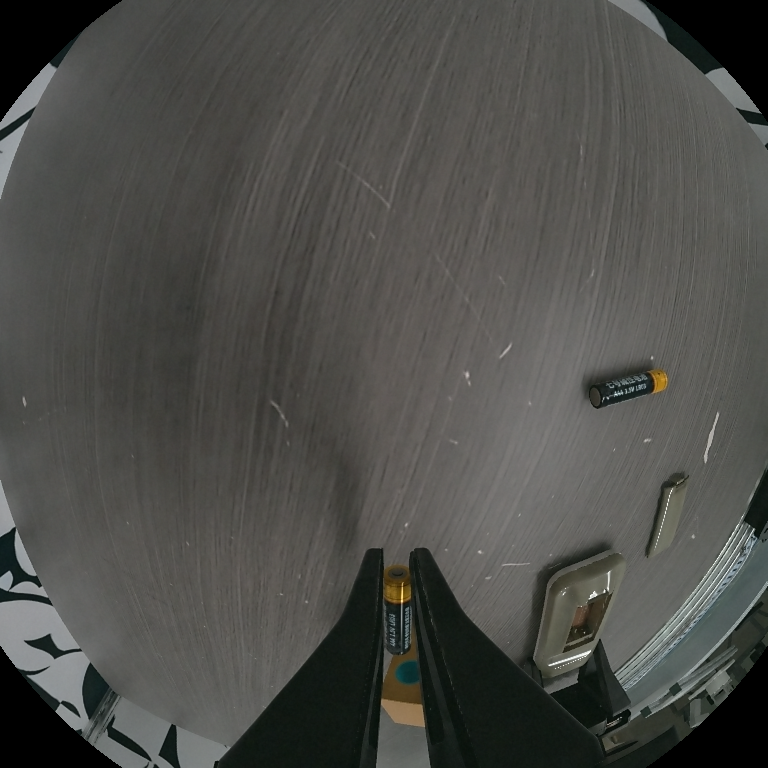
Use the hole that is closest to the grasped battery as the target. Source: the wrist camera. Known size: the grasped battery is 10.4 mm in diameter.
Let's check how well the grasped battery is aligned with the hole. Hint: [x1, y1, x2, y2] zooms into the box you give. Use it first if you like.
[340, 570, 460, 690]
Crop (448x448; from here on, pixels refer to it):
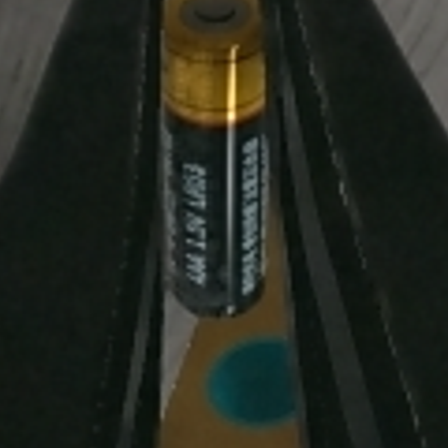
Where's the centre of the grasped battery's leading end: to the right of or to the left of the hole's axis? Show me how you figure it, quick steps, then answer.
Leading end at (218, 288), hole at (263, 381)
Gap along the axis ≈ 27.5 mm
Pushed straight in, it lands at (256, 383)
Its miss has a component of 6.7 px to the left
Scale that way ≈ 8.0 px/mm
Offset = 6.7 / 8.0 = 0.8 mm
=> left
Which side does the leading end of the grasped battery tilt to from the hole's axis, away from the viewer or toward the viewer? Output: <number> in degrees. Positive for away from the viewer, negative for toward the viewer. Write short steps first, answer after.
If it were straight, the grasped battery would be seen about 32° from end-on
It's seen about 37° from end-on
Its back end leans 37 - 32 = 5° away from the viewer, so its leading end points toward the viewer
=> -5
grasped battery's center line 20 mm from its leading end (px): (217, 177)
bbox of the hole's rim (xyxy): [214, 342, 311, 421]
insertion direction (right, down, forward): [0.20, 0.96, 0.21]
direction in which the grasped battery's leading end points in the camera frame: [0.03, 0.99, 0.10]
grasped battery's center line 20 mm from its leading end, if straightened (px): (182, 197)
